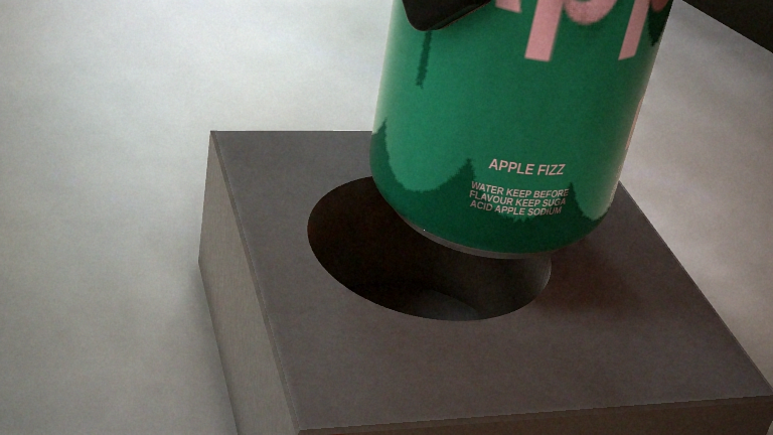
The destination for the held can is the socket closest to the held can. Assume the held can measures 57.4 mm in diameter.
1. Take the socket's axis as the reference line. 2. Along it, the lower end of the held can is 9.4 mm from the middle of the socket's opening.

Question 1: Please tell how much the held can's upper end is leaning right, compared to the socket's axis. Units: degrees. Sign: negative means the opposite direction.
-1
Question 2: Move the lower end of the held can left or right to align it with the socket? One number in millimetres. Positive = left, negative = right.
10
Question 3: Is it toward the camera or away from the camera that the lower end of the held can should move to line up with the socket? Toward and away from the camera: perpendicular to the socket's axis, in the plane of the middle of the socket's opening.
toward
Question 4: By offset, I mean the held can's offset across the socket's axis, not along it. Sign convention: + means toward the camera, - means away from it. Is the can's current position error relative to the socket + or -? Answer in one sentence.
The error is -.
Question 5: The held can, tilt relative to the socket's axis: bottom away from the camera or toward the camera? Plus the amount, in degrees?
away, 2°
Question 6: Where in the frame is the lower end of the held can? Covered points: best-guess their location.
(484, 198)
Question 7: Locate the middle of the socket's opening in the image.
(430, 241)
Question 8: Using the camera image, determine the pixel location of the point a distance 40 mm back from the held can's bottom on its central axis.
(518, 48)
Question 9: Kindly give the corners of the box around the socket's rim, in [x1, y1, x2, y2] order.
[307, 174, 550, 320]
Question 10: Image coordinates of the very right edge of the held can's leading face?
(585, 220)
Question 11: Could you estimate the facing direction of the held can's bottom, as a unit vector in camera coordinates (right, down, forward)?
[-0.14, 0.80, 0.58]
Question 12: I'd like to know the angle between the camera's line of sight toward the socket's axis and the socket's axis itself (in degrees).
56°
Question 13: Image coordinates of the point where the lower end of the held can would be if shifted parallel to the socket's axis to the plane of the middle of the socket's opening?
(476, 230)
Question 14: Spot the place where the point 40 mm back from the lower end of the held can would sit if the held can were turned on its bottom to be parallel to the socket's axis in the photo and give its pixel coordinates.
(521, 46)
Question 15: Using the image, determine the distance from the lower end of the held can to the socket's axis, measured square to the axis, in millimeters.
14 mm
